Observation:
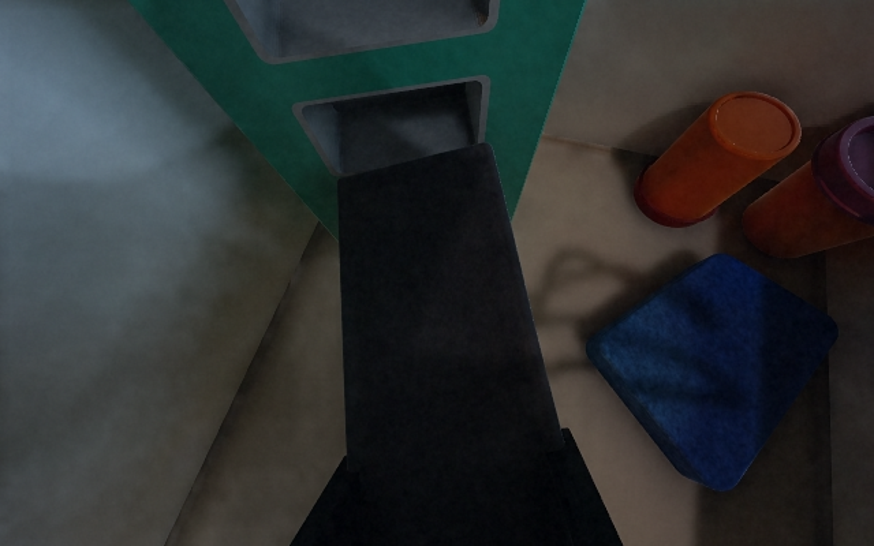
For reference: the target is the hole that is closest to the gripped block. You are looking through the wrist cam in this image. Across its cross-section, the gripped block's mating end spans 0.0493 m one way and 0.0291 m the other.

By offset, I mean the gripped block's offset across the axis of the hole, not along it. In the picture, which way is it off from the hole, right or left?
right
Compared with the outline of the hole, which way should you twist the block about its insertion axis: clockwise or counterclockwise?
Twist it clockwise.
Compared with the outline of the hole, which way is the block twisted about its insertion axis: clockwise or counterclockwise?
It's twisted counterclockwise.
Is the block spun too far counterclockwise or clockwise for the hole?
Counterclockwise
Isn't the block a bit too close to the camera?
No
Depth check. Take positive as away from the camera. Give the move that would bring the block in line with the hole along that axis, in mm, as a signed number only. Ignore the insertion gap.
-11.4
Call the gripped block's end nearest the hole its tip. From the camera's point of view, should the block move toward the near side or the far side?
Toward the near side.
